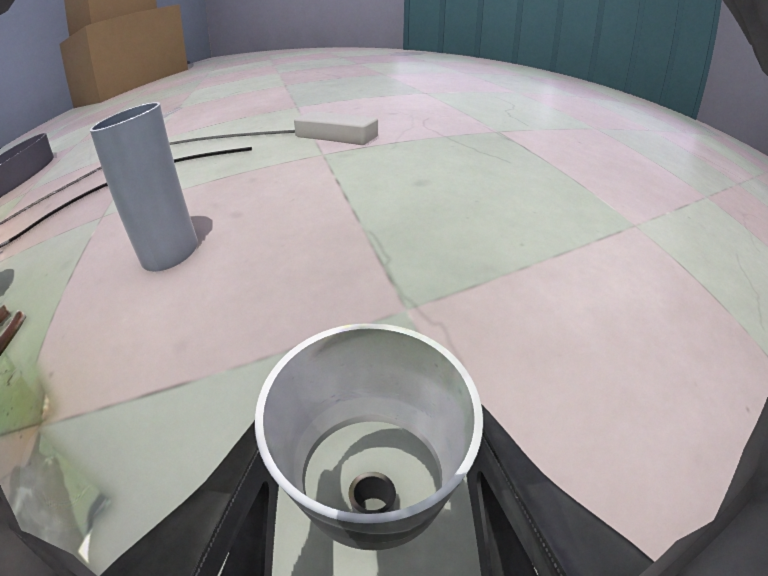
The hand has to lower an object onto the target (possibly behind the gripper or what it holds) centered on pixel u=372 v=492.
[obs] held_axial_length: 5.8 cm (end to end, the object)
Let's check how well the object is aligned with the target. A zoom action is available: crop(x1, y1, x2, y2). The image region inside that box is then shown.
crop(250, 316, 510, 576)
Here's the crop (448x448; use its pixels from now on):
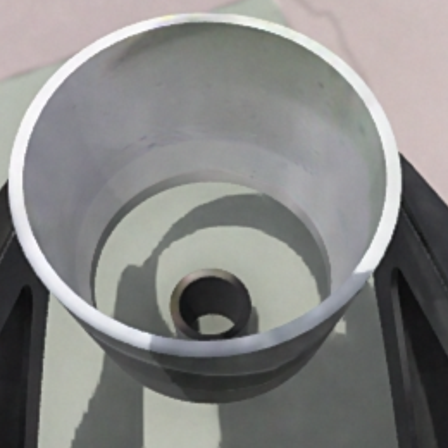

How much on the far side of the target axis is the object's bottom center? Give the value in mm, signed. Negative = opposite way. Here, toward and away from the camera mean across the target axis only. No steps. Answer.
3.2

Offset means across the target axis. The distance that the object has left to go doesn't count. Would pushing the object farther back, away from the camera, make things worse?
Yes

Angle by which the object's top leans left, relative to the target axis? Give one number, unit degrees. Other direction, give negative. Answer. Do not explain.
0

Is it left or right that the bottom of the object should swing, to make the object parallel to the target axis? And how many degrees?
0°

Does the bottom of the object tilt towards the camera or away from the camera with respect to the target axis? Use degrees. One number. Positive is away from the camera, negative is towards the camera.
1

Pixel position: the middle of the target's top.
(210, 304)

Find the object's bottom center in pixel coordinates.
(211, 283)

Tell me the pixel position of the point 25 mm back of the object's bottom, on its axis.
(208, 244)

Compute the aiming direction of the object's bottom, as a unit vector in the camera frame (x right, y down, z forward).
[-0.01, 0.73, 0.68]

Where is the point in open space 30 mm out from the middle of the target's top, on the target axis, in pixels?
(207, 261)

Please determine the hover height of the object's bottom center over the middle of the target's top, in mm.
6.0 mm

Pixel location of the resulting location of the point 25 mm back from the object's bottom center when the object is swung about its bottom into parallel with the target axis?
(208, 242)

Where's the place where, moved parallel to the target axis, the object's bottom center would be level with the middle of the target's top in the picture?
(211, 291)

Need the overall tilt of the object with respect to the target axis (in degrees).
1°

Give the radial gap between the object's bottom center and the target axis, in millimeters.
3.2 mm
